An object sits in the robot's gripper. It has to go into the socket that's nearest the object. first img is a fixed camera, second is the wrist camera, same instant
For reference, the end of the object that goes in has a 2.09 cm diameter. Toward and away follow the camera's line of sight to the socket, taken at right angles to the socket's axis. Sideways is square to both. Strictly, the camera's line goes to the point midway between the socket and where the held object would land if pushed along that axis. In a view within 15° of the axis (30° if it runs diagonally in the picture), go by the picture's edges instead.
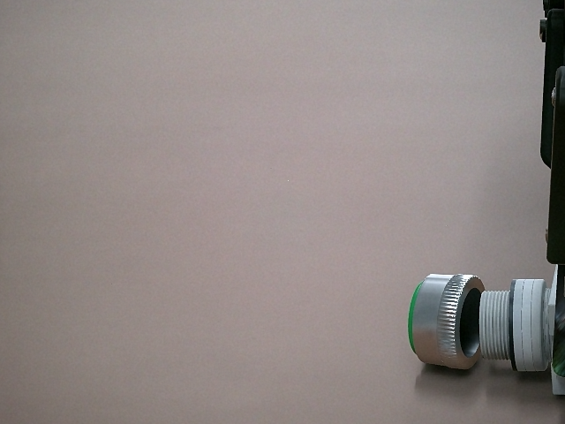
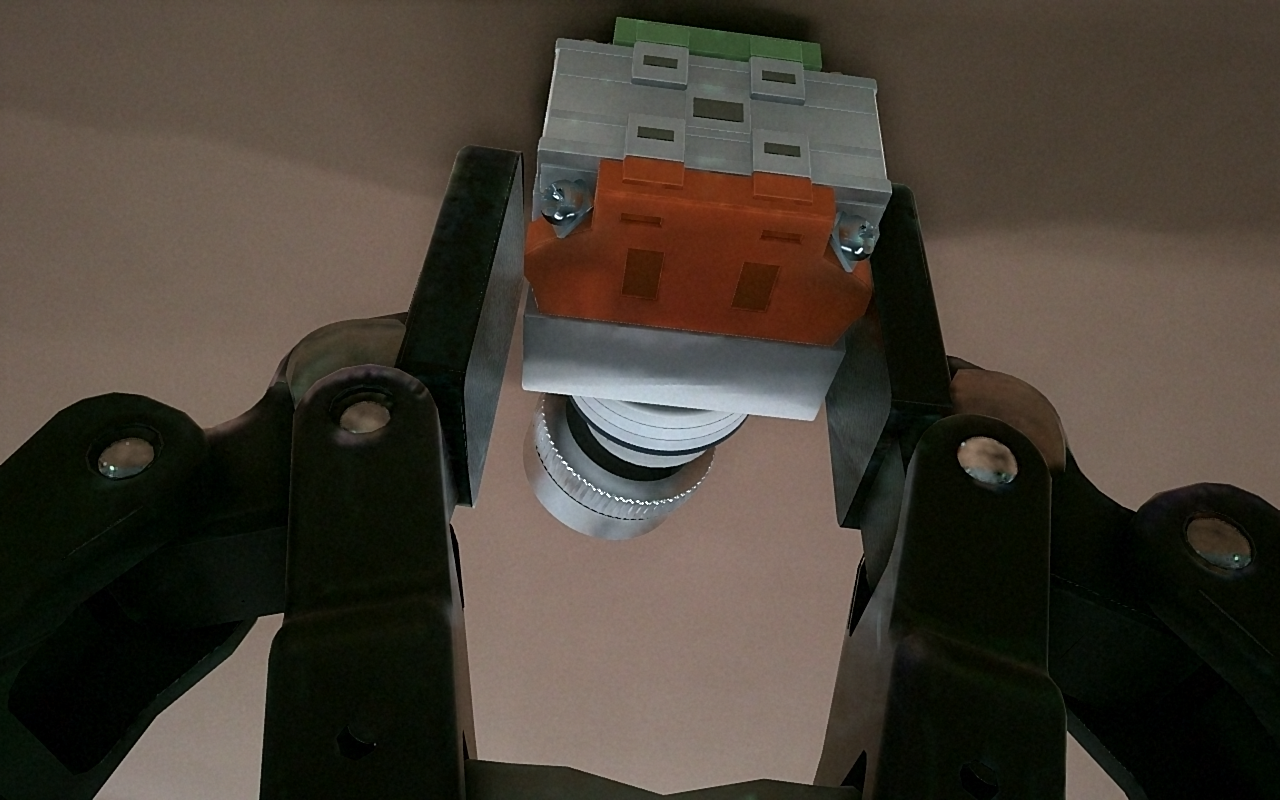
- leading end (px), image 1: [483, 325]
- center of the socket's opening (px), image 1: [471, 322]
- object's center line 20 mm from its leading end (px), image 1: [549, 325]
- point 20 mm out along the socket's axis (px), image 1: [534, 329]
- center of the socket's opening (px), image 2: [632, 419]
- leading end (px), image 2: [653, 409]
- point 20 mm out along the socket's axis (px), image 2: [681, 344]
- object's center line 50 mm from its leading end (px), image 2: [710, 147]
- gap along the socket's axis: 4.4 mm
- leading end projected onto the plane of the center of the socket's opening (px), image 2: [642, 424]
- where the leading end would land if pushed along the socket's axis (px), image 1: [469, 324]
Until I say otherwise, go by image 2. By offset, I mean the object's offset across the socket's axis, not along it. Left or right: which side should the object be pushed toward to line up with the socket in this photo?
left
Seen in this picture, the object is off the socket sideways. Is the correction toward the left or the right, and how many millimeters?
Toward the left, 1.7 mm
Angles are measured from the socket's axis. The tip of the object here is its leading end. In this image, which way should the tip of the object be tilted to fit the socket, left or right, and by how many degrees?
Left, 12.2 degrees
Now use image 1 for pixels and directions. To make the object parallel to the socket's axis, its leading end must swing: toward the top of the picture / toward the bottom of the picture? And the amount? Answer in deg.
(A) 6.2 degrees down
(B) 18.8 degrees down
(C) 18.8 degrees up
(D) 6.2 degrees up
D
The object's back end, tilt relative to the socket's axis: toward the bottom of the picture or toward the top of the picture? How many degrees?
up, 6.2 degrees
